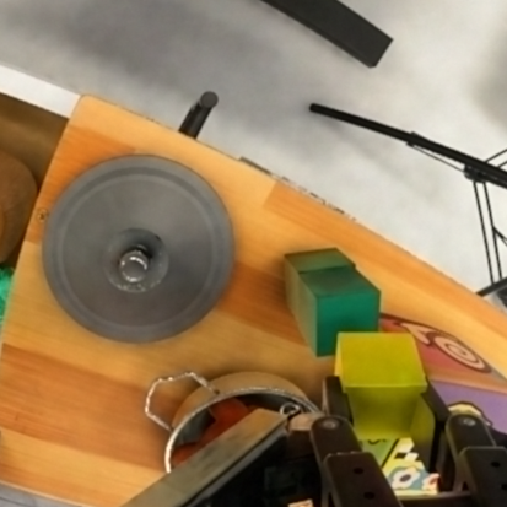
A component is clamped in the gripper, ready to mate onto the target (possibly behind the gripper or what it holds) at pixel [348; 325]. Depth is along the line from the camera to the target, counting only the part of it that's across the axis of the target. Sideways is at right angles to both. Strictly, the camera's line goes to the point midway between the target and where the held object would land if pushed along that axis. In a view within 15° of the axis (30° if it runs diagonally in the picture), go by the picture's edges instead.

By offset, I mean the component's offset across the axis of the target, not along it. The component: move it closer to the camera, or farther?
Closer
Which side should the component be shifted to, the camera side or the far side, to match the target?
The camera side, 7.0 mm.
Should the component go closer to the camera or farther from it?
Closer
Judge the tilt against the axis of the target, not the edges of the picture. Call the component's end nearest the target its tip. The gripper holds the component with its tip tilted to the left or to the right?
The tip is tilted to the right.
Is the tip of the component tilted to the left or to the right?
The tip is tilted to the right.
